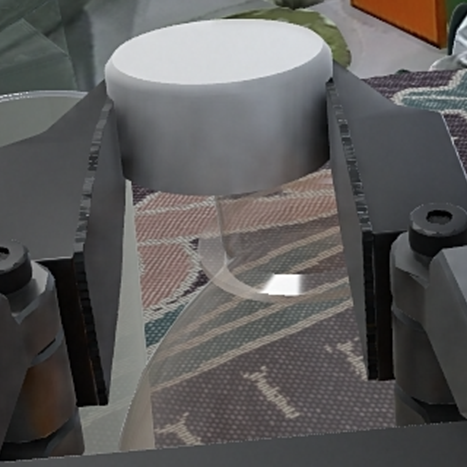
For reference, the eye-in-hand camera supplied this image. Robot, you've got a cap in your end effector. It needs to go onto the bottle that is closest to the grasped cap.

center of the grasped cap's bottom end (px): (226, 149)
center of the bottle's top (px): (311, 226)
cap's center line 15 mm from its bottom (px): (218, 52)
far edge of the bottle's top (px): (301, 175)
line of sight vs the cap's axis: 68 degrees

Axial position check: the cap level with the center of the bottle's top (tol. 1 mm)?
no
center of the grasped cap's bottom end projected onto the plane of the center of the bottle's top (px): (244, 267)

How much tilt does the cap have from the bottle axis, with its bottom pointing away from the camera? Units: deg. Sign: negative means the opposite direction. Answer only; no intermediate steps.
-3

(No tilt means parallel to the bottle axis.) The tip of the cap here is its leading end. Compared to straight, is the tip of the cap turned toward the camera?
Yes

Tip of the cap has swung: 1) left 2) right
1

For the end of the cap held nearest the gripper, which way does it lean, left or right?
right

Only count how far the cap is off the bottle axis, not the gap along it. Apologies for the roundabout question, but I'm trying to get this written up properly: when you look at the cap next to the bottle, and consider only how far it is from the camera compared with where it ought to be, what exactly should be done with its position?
Move it farther from the camera

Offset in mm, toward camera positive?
9.5 mm

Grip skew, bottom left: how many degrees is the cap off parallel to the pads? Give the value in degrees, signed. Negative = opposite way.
1
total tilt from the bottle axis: 5 degrees
